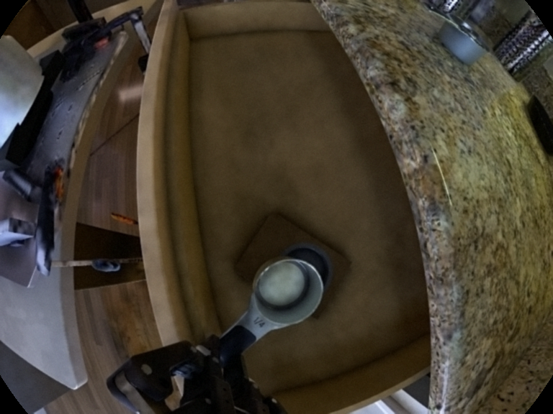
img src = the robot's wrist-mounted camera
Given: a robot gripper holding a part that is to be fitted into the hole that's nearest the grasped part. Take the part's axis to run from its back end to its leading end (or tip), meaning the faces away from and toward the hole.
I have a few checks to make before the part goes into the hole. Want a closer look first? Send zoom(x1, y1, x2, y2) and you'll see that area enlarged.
zoom(170, 190, 340, 360)
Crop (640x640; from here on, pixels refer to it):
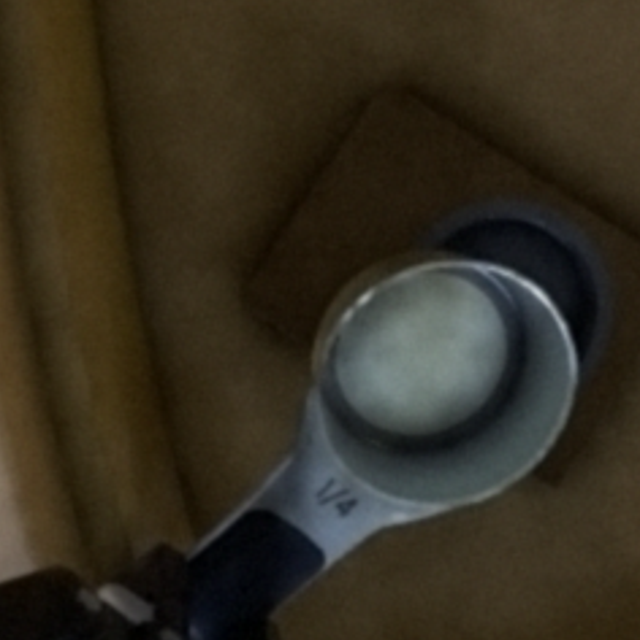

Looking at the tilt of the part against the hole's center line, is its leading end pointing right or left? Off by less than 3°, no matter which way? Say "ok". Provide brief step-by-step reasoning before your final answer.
Leading end at [422, 354]
30 mm back along its center line: [456, 398]
If it were straight, that would be at [439, 373]
The difference has a component of 17.8 px right
At about 4.75 px/mm, that's 17.8 / 4.75 = 3.7 mm
Its back end leans asin(3.7 / 30) = 7° that way, so its leading end points left
Final answer: left

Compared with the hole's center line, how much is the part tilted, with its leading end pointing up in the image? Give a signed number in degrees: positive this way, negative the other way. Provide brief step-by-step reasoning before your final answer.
Leading end at [422, 354]
30 mm back along its center line: [456, 398]
If it were straight, that would be at [439, 373]
The difference has a component of 26.9 px down in the image
At about 4.59 px/mm, that's 26.9 / 4.59 = 5.9 mm
Its back end leans asin(5.9 / 30) = 11° that way, so its leading end points up in the image
Final answer: 11

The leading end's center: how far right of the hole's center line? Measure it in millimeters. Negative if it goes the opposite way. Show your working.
Leading end at [422, 354], hole at [505, 310]
Gap along the axis ≈ 40.0 mm
Pushed straight in, it lands at [406, 337]
Its miss has a component of 100.0 px left
Scale that way ≈ 3.39 px/mm
Offset = 100.0 / 3.39 = 29.5 mm
Final answer: -29.5

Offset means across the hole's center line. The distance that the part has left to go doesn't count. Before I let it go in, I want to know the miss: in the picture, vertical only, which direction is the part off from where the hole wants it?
Down

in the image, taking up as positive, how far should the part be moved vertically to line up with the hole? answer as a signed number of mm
+7.2 mm

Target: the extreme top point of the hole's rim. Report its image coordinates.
[505, 215]

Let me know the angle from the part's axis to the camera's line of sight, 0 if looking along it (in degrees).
23°

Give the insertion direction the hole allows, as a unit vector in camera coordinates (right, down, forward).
[-0.09, 0.21, 0.97]
